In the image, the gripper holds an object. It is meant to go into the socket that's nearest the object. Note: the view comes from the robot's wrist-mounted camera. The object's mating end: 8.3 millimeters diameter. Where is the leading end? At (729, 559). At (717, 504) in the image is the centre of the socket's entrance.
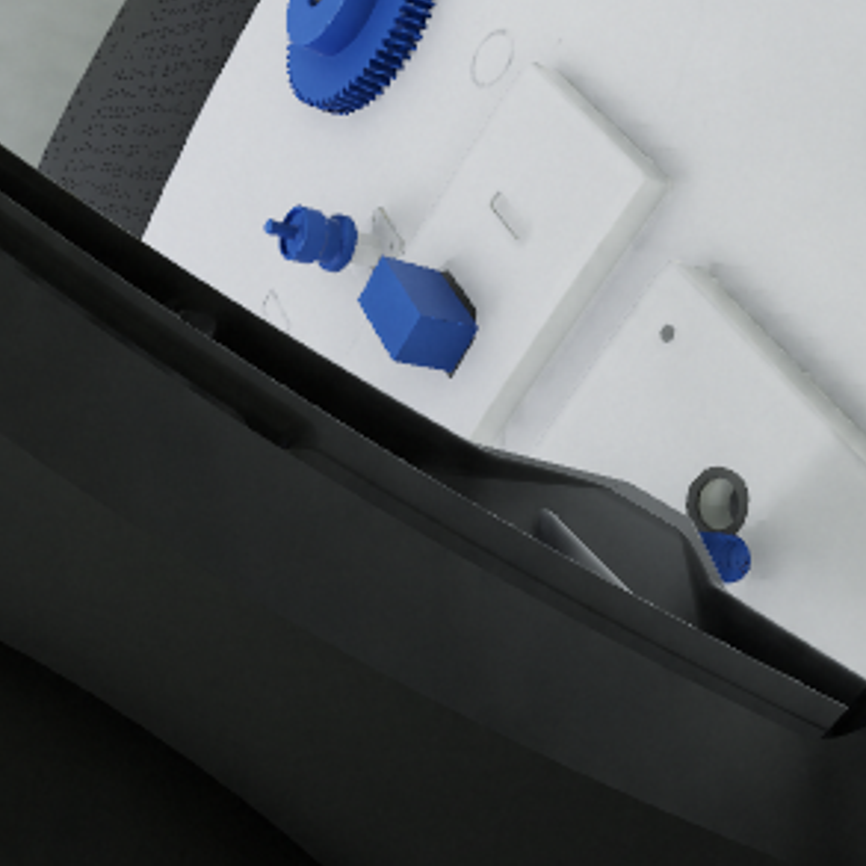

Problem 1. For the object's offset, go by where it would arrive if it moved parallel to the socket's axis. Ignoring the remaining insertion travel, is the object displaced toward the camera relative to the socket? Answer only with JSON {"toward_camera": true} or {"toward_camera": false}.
{"toward_camera": true}
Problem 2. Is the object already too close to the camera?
Yes
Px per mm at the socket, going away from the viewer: 4.9
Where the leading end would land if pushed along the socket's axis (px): (740, 558)
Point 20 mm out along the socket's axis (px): (641, 501)
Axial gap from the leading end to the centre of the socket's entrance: 3.1 mm
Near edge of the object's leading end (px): (751, 559)
